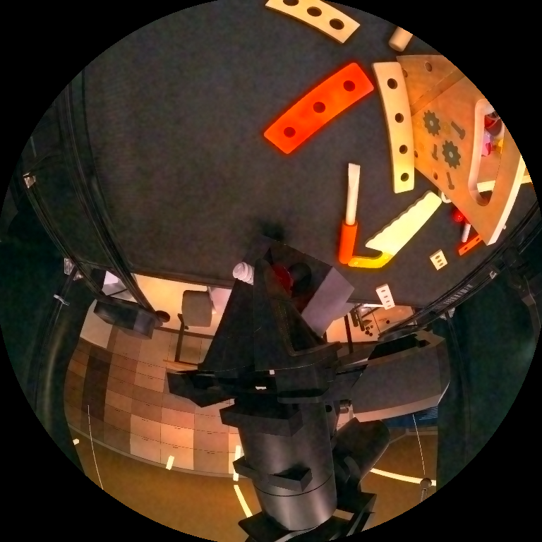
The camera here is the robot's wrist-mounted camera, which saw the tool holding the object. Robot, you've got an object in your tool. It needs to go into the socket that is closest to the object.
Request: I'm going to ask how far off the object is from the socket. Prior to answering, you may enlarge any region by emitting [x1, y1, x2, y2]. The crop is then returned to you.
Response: [200, 240, 320, 360]
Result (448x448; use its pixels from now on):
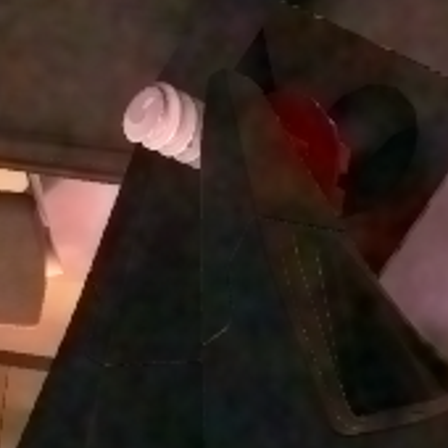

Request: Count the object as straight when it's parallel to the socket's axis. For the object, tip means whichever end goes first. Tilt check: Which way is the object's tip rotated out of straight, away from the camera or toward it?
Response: The tip is rotated 11.9° away from the camera.

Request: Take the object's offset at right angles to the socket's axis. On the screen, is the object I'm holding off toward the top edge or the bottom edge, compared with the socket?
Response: bottom

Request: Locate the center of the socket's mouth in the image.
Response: (355, 148)

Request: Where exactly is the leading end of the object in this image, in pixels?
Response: (300, 181)

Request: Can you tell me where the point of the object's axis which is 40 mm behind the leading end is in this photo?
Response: (176, 124)

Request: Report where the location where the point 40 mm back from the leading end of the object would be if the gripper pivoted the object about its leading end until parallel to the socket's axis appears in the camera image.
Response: (160, 101)

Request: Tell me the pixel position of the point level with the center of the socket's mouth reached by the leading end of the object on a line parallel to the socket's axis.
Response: (335, 201)

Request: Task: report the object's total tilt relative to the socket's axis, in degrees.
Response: 12.2°
